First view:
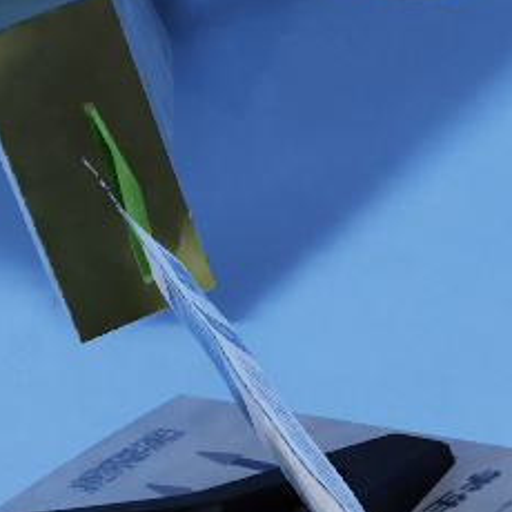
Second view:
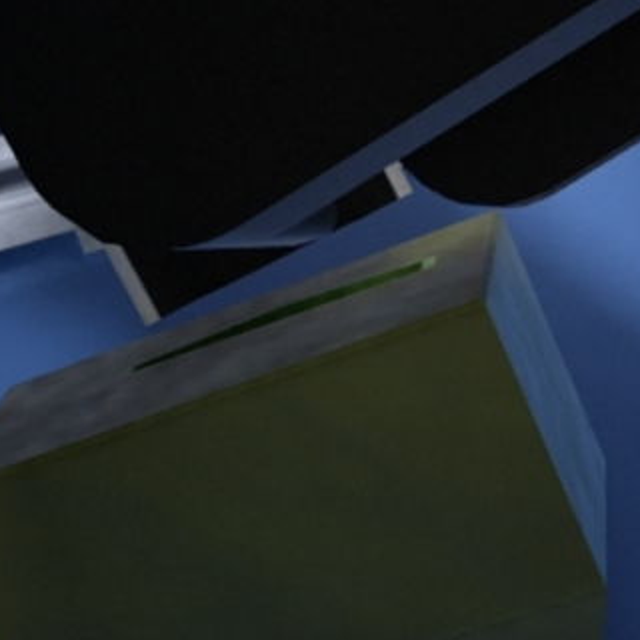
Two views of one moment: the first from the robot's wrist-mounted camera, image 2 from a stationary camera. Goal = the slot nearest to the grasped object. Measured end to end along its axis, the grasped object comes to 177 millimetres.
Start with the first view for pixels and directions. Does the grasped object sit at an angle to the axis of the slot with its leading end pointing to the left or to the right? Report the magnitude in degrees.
Right, 1.2°

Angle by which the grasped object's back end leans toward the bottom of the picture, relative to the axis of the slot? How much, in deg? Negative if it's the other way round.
-3.0

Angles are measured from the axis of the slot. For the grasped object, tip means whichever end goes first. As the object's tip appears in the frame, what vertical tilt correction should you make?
Tip tilted up

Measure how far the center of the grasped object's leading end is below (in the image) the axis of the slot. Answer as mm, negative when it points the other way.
3

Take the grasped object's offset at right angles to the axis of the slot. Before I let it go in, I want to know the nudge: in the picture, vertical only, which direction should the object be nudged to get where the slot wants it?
Up
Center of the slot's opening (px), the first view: [127, 191]
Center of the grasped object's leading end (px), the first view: [131, 224]
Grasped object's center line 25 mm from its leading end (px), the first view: [168, 275]
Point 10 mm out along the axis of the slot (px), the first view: [142, 213]
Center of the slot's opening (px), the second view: [276, 314]
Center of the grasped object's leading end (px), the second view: [280, 258]
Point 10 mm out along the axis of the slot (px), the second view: [229, 213]
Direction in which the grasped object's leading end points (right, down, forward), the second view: [0.43, 0.88, 0.22]
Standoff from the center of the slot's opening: 5 mm
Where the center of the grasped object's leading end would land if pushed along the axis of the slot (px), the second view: [303, 310]
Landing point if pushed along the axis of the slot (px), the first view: [123, 213]
